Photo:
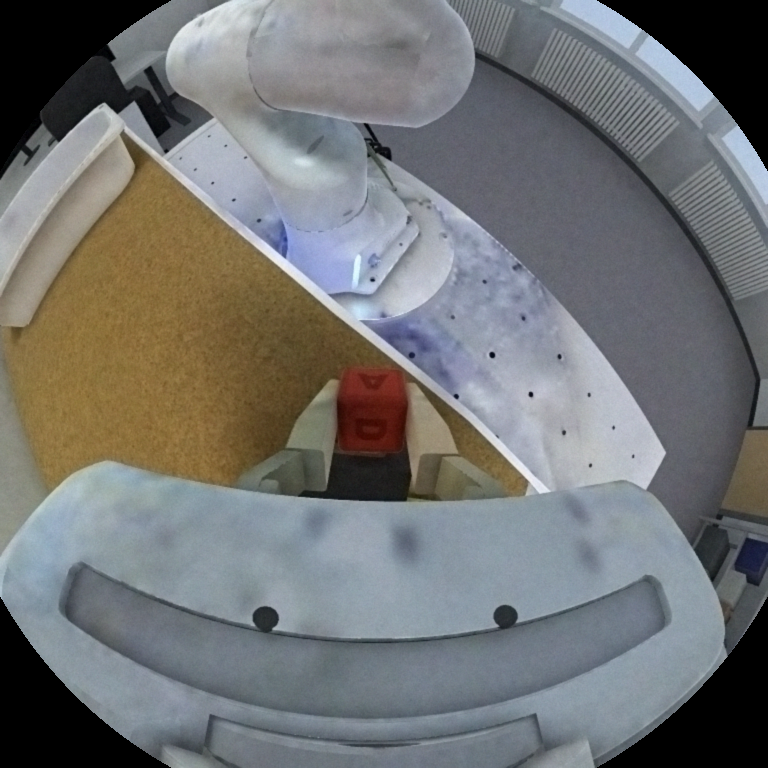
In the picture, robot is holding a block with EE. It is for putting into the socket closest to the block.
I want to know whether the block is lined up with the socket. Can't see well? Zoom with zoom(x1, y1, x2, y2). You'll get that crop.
zoom(270, 350, 470, 550)
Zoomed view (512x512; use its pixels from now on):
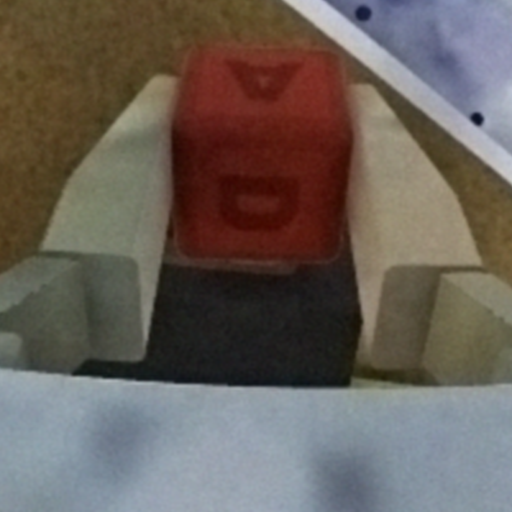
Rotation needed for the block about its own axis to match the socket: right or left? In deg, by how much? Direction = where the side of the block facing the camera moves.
left, 2°
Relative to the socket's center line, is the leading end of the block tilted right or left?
right
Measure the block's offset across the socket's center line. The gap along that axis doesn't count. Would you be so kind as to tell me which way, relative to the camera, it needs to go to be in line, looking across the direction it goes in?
Away from the camera
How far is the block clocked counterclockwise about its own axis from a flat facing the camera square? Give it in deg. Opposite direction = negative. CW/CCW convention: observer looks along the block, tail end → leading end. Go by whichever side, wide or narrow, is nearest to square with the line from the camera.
1
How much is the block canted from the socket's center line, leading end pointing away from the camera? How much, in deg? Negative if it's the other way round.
10
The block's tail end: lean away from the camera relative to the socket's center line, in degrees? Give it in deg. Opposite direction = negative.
-10
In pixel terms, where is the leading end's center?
(258, 215)
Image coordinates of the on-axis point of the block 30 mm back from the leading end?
(262, 99)
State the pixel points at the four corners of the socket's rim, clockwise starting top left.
(140, 170), (284, 185), (284, 267), (111, 248)
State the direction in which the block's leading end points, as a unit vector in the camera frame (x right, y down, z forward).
[-0.06, 0.86, 0.50]
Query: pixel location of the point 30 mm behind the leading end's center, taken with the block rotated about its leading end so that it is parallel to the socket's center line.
(271, 89)
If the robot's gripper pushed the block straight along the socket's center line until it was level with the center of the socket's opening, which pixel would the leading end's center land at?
(253, 258)
